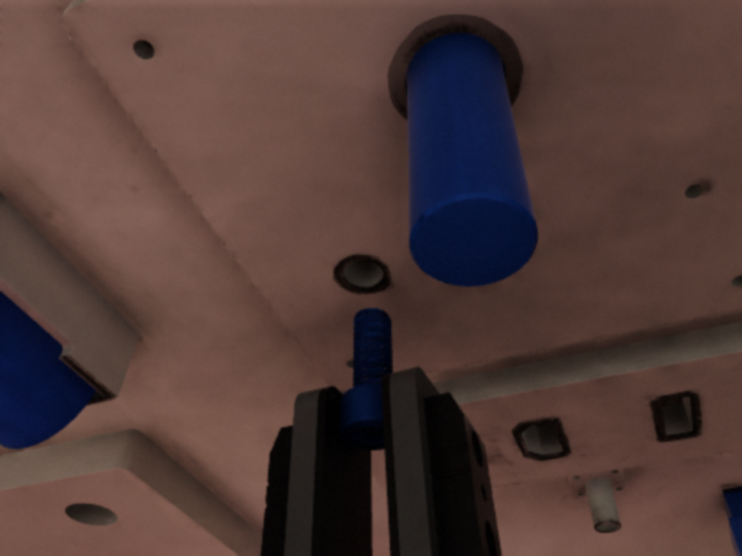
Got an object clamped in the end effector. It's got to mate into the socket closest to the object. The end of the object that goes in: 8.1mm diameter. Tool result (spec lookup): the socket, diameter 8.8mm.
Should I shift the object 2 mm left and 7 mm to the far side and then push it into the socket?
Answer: Not yet. That move goes the wrong way. Tilt the object's tail end 2.1° left and 3.2° to the near side, pivoting on its leading end. Move the object 2 mm left and 7 mm to the near side. Then guide it straight in.

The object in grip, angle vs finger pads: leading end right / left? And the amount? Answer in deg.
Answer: 0.1° left

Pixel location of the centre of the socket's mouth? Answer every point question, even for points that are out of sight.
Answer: (363,275)

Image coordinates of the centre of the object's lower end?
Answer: (372,319)

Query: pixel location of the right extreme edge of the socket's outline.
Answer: (383,276)

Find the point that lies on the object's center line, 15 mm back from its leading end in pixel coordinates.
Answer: (372,377)

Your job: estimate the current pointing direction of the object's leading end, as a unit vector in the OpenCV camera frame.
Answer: [0.00, -0.75, 0.66]

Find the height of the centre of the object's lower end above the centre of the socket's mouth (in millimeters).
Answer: 7

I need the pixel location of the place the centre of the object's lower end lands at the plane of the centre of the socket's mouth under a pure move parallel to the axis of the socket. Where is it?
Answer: (373,296)

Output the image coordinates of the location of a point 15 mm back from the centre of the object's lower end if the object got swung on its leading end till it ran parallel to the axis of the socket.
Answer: (370,375)

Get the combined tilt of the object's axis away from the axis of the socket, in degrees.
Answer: 3.8
